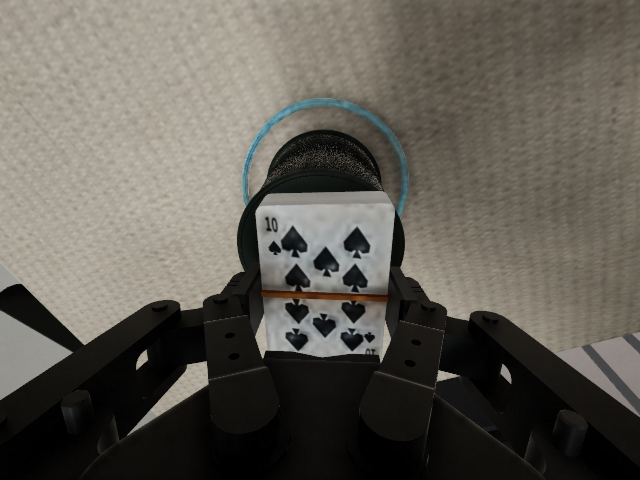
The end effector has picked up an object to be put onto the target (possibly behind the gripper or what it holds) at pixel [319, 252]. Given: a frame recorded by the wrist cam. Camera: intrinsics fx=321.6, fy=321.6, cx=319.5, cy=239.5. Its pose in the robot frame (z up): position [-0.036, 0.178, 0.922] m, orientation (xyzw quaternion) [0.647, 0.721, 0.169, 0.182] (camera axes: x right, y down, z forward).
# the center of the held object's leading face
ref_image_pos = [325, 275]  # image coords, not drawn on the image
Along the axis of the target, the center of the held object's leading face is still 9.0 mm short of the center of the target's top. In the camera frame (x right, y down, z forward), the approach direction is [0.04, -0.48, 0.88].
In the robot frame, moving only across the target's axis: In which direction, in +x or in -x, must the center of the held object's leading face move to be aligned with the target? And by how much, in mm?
7.3 mm -x
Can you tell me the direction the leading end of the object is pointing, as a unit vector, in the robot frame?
[0.09, 0.00, -1.00]
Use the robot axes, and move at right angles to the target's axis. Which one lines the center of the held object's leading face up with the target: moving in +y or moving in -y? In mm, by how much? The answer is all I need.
4.0 mm -y
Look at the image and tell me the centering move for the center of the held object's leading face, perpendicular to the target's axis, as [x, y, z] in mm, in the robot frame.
[-7.3, -4.0, 0.0]
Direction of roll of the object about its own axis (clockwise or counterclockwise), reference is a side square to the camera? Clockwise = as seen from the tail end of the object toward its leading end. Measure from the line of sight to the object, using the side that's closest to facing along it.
Counterclockwise
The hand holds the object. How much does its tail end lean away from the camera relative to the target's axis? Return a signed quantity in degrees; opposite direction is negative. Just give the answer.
-5
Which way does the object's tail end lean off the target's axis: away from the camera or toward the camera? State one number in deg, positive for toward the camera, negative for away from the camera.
5
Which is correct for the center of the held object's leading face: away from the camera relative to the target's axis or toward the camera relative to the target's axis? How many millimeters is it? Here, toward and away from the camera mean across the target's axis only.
7.5 mm away
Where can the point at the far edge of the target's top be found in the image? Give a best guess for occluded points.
[316, 316]
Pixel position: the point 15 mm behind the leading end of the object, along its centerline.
[325, 291]
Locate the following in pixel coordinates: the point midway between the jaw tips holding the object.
[324, 285]
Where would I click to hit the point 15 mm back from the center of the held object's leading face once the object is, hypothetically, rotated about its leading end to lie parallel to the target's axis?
[324, 294]
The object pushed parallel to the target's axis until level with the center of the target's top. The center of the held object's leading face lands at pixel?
[326, 265]
